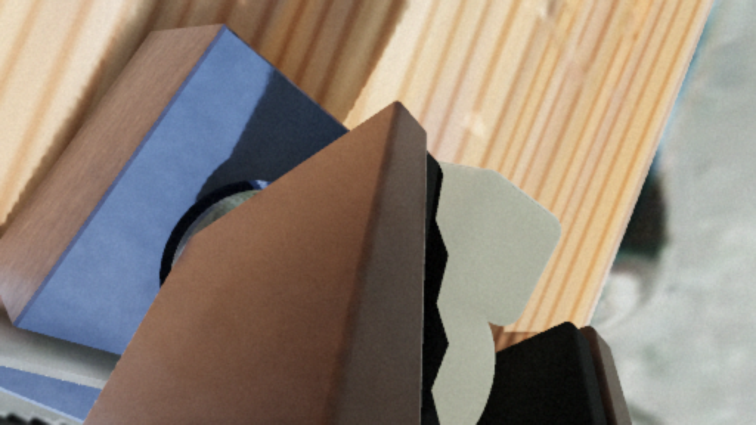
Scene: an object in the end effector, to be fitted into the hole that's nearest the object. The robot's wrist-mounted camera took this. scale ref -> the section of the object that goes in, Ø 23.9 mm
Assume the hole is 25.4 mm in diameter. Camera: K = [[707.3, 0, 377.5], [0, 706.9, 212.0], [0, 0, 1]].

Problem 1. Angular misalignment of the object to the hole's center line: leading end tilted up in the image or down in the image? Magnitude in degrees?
1° down
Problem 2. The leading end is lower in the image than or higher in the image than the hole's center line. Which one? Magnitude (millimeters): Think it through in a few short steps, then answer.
Leading end at [258, 275], hole at [249, 269]
Gap along the axis ≈ 3.5 mm
Pushed straight in, it lands at [248, 269]
Its miss has a component of 0.3 px down in the image
Scale that way ≈ 6.77 px/mm
Offset = 0.3 / 6.77 = 0.0 mm
So: 0.0 mm
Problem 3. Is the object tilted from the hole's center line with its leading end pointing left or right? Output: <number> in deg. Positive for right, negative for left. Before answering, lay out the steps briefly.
Leading end at [258, 275]
30 mm back along its center line: [362, 345]
If it were straight, that would be at [374, 349]
The difference has a component of 12.5 px left
At about 8.58 px/mm, that's 12.5 / 8.58 = 1.5 mm
Its tail end leans asin(1.5 / 30) = 3° that way, so its leading end points right
So: 3
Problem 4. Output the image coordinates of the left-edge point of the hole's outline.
[159, 284]
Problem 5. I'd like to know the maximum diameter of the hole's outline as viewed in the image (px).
182
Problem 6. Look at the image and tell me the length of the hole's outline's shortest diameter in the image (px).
160
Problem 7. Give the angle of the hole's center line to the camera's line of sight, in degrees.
27
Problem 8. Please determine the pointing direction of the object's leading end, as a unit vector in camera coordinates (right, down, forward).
[-0.50, -0.16, 0.85]
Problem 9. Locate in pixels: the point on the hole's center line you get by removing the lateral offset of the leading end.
[259, 275]
